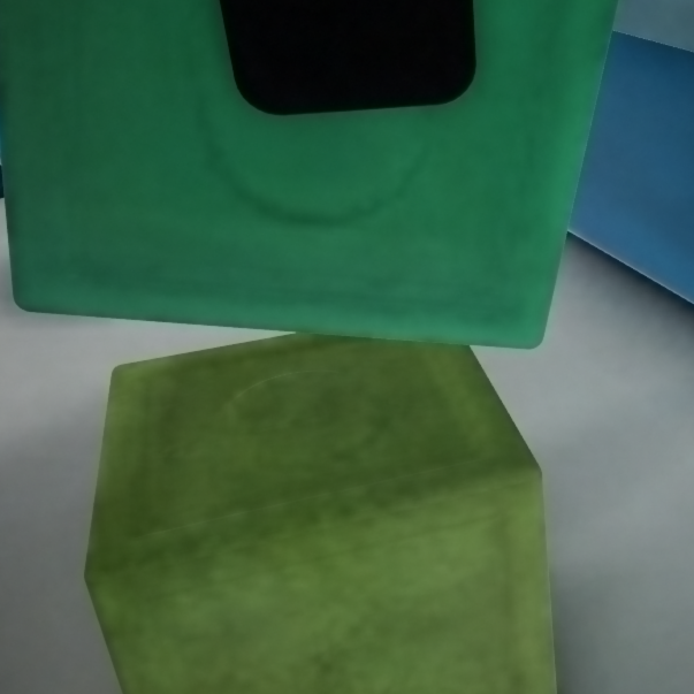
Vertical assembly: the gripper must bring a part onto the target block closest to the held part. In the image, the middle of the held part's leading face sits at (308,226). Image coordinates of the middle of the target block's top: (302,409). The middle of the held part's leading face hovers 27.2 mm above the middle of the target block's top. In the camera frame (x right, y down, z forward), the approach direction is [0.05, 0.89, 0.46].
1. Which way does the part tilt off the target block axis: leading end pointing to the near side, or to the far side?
Far side

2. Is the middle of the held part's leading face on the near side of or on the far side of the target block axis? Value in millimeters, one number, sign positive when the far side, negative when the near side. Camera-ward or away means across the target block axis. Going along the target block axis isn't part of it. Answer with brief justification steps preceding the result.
Leading end at (308,226), target block at (302,409)
Gap along the axis ≈ 27.2 mm
Pushed straight on, it lands at (340,409)
Its miss has a component of 7.0 px to the near side
Scale that way ≈ 3.44 px/mm
Offset = 7.0 / 3.44 = 2.0 mm
Answer: -2.0

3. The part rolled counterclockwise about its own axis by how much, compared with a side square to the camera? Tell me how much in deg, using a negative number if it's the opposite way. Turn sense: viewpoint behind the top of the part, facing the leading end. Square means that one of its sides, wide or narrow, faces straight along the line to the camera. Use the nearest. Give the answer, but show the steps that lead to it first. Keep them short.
Across its leading end, its midline runs from (79,202) to (516,248)
Square to the camera, that would run from (77,205) to (515,246)
So it's rolled about 2° clockwise
Answer: -2

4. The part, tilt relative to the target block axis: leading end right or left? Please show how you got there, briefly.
Leading end at (308,226)
10 mm back along its center line: (313,153)
If it were straight, that would be at (295,150)
The difference has a component of 17.1 px right
At about 8.3 px/mm, that's 17.1 / 8.3 = 2.1 mm
Its top leans asin(2.1 / 10) = 12° that way, so its leading end points left
Answer: Left

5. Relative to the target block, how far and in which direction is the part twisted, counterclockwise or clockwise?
It's twisted 10° clockwise.

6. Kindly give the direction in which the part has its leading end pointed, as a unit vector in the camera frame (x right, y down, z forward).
[-0.19, 0.84, 0.51]
